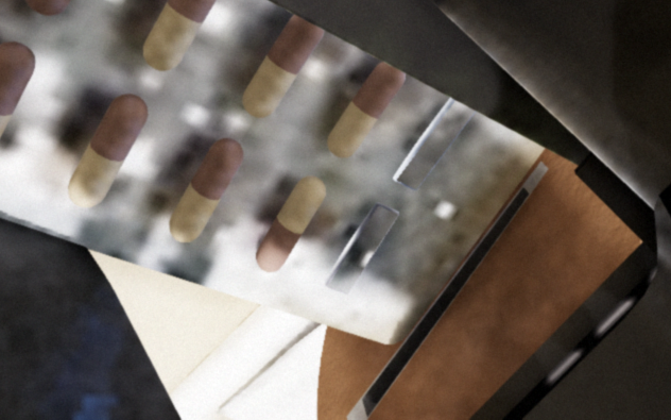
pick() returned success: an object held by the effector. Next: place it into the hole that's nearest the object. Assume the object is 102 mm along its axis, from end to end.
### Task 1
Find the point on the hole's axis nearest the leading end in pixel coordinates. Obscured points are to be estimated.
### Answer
(434, 303)
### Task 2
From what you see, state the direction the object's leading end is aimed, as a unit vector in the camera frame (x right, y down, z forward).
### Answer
[0.77, 0.38, 0.51]
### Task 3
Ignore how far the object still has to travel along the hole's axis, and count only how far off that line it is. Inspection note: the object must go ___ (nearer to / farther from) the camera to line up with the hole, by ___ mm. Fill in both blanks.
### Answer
Farther from, 5 mm
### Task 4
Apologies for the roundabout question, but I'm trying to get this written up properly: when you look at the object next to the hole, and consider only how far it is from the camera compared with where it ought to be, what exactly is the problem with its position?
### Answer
It's too close to the camera
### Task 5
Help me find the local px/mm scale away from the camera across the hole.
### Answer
2.8
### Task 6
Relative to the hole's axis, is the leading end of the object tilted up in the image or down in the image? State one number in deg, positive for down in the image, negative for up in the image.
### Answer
-0.8
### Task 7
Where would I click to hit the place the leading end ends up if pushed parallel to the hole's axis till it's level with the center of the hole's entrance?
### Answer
(485, 240)
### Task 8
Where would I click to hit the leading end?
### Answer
(478, 236)
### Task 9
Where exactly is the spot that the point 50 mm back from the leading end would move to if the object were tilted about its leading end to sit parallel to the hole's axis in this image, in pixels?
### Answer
(261, 132)
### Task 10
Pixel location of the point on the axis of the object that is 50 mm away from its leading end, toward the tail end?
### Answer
(265, 137)
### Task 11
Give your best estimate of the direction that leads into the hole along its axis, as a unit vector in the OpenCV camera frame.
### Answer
[0.79, 0.40, 0.45]
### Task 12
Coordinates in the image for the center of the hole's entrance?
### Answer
(442, 306)
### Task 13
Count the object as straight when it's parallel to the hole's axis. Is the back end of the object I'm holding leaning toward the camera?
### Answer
Yes.
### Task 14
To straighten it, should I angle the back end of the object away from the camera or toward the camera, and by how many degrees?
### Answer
Away from the camera, 3.8 degrees
